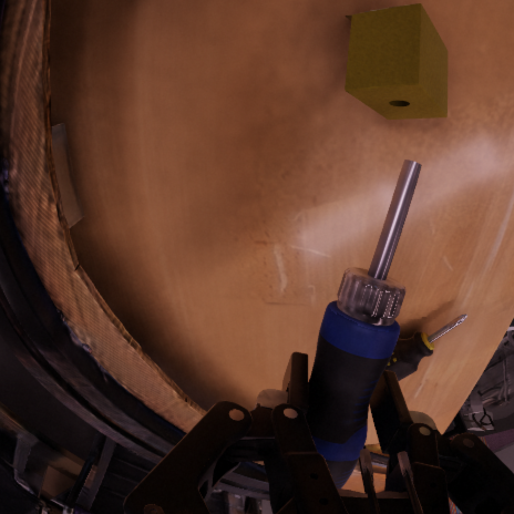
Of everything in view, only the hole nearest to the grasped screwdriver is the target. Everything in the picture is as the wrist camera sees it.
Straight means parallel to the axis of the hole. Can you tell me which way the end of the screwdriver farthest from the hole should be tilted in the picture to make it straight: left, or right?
Right
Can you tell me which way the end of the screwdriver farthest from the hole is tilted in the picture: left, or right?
Left
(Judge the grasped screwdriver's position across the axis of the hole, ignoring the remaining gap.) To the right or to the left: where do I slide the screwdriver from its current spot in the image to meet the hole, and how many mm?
To the left, 7 mm
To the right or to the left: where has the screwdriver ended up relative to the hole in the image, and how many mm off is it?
To the right, 7 mm
